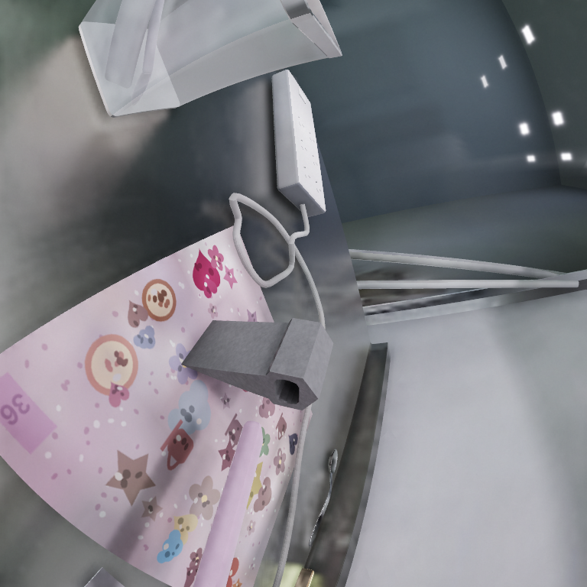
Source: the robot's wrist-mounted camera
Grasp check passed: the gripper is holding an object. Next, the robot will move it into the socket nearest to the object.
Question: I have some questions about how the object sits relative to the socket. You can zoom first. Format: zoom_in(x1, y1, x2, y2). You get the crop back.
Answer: zoom_in(180, 320, 380, 520)
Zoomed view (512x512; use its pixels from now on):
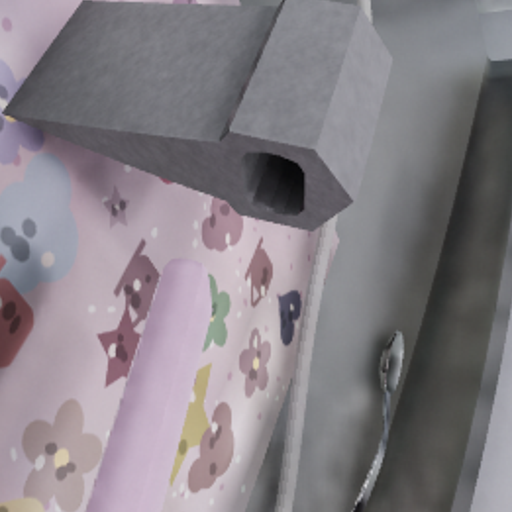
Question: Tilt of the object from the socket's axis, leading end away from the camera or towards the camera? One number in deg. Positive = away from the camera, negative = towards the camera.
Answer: 9
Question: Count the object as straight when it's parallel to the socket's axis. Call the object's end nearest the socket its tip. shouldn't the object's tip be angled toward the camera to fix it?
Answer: yes
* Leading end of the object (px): (191, 278)
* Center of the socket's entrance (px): (273, 185)
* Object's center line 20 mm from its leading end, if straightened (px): (147, 380)
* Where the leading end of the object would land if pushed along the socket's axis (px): (235, 172)
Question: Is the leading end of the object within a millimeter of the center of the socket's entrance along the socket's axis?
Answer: No
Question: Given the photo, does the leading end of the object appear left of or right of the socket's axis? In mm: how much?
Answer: 7 mm left
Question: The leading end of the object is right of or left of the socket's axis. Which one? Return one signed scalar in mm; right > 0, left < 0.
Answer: -7
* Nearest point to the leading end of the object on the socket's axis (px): (233, 293)
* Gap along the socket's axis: 24 mm
